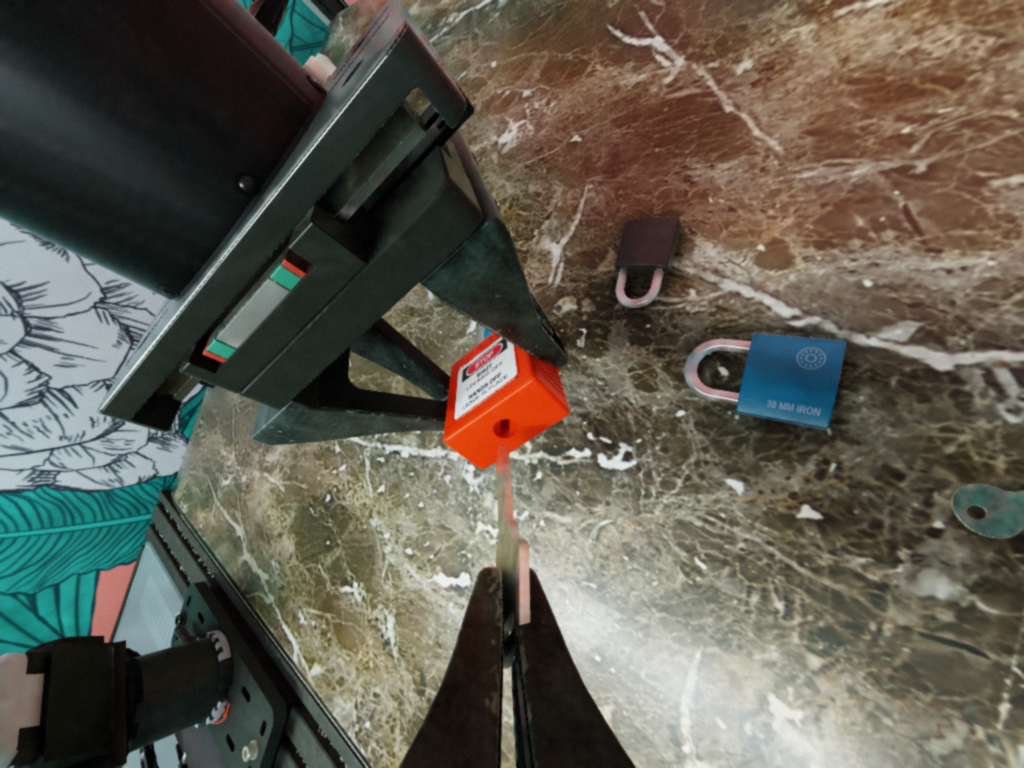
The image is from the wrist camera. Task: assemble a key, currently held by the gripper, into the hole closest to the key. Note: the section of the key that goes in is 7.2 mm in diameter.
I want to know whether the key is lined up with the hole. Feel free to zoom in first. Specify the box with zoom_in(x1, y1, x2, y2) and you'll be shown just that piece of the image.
zoom_in(420, 410, 570, 560)
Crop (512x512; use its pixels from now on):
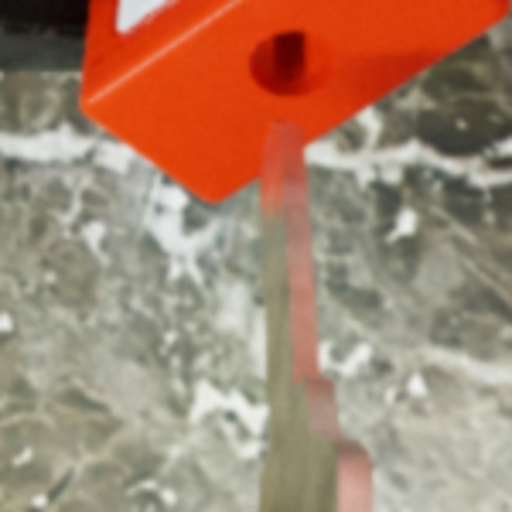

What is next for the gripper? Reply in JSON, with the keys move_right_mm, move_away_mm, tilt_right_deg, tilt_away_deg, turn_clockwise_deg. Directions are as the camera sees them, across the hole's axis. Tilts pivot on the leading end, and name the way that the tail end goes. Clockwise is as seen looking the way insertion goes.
{"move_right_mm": 1.6, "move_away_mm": 0.1, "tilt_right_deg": 0, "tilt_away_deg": 0, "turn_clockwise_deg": 0}
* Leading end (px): (280, 130)
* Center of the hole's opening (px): (292, 64)
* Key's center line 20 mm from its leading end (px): (289, 315)
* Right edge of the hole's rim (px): (337, 61)
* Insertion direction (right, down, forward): [-0.07, -0.59, 0.81]
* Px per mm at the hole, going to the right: 10.6
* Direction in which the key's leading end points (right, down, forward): [-0.06, -0.59, 0.81]
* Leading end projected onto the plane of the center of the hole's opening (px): (275, 64)
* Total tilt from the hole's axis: 0 degrees
